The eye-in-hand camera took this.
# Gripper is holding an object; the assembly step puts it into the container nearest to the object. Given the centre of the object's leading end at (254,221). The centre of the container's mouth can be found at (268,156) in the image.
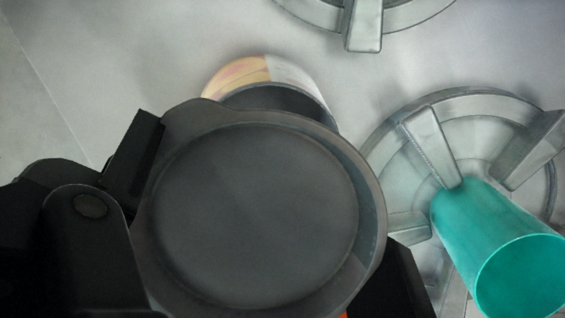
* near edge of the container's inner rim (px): (259,85)
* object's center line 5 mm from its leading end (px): (254,231)
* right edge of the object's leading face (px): (362,206)
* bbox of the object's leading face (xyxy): [143, 116, 361, 310]
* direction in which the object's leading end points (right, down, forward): [-0.08, -0.38, 0.92]
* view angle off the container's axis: 22°
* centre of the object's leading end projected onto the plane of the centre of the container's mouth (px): (246,124)
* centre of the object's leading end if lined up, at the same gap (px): (288,266)

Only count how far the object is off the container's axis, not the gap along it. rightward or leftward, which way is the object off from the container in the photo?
leftward

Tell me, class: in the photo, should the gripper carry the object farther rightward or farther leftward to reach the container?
It should carry it farther rightward.

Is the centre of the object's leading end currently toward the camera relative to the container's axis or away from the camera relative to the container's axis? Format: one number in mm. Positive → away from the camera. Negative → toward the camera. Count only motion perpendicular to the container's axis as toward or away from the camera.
-15.4

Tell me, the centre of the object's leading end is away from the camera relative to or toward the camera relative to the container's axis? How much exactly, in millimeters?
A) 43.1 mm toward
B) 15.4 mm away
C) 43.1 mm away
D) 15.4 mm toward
D
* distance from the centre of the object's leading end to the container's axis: 17.1 mm
